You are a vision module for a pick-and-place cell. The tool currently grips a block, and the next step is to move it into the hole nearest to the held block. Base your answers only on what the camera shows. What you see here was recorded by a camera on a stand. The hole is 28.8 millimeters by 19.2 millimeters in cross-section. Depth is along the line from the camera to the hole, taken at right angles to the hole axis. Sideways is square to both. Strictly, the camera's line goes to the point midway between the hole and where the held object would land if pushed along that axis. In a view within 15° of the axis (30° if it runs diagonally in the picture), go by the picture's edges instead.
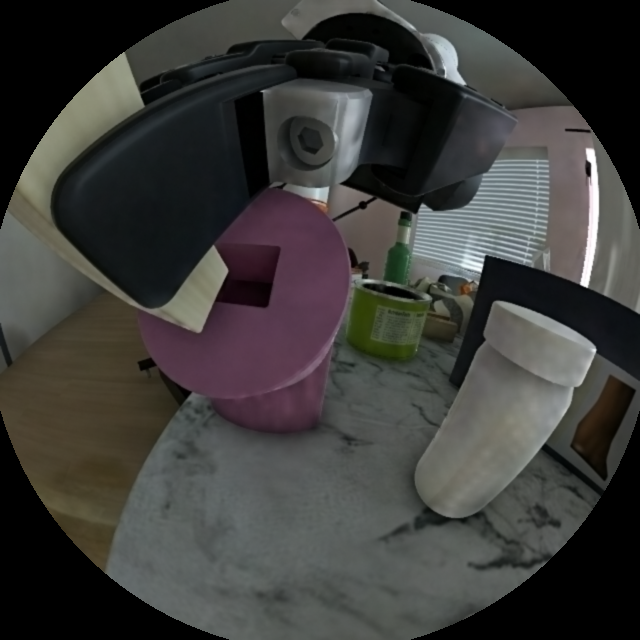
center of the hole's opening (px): [227, 271]
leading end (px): [173, 287]
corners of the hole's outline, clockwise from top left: [197, 242], [281, 246], [267, 308], [179, 297]
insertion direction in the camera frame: [-0.02, 0.25, 0.97]
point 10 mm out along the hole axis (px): [214, 254]
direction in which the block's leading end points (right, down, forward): [-0.04, 0.31, 0.95]
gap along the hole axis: 14.3 mm
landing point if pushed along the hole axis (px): [200, 306]
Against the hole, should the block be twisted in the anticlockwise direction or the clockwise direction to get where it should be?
anticlockwise
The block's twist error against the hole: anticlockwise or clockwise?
The twist error is clockwise.
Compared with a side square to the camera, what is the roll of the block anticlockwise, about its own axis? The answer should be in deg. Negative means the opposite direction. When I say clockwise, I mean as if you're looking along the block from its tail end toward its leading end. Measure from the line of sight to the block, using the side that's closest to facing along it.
17
